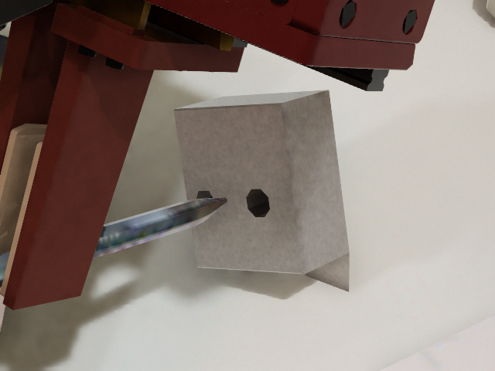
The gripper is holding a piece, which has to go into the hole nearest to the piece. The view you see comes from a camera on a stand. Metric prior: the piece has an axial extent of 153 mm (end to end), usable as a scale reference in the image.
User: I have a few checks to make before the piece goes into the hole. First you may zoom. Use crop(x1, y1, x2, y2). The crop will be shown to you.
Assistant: crop(170, 140, 290, 260)
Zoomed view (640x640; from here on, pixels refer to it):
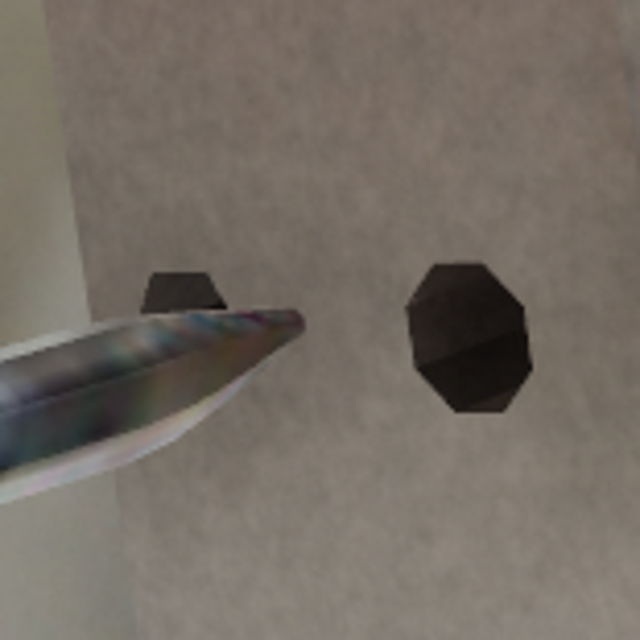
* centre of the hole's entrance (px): (468, 337)
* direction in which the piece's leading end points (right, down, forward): [0.61, -0.22, 0.76]
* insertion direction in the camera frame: [0.61, -0.22, 0.76]

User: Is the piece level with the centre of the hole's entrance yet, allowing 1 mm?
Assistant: no
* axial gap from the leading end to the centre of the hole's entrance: 14 mm
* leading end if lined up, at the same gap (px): (315, 396)
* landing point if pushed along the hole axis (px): (452, 264)

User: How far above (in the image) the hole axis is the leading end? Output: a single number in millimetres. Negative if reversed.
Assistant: 4

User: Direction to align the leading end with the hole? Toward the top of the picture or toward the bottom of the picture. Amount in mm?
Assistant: down, 4 mm
